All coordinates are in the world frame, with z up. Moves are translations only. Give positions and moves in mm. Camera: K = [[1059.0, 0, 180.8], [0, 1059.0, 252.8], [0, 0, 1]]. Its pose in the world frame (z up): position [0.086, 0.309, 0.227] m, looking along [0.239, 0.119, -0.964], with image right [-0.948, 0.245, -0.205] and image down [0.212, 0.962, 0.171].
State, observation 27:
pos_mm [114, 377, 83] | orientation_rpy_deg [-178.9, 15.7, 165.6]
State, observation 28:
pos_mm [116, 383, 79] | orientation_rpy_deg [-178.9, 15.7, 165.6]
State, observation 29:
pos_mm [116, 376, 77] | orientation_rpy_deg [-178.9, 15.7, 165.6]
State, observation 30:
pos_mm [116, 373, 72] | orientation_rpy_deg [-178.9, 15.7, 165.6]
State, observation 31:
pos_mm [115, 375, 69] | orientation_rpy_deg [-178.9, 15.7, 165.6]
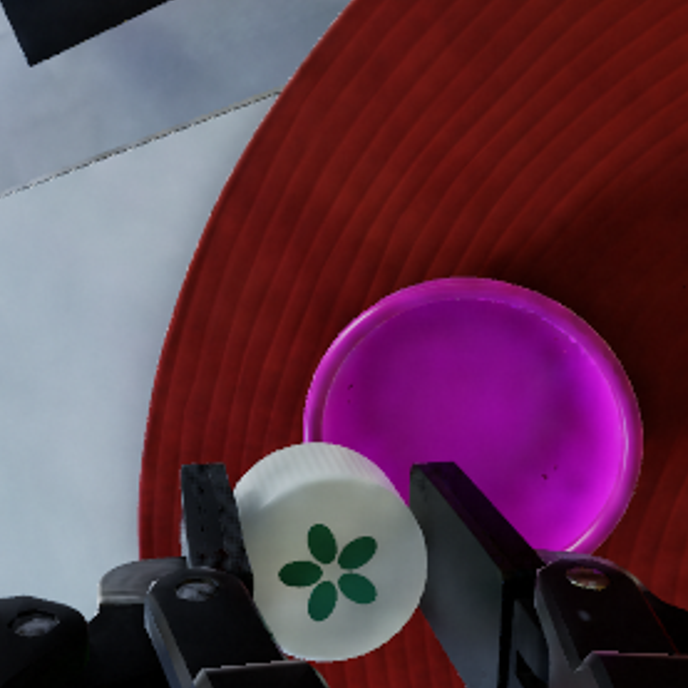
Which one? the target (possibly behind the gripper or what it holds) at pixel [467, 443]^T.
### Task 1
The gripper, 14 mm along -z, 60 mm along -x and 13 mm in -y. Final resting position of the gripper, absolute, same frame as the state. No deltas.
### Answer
[55, 362, 55]
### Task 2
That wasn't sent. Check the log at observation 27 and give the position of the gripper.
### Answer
[114, 377, 83]
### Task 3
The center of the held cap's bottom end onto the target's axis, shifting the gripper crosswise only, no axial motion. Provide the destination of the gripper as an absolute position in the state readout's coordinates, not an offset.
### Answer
[88, 375, 69]
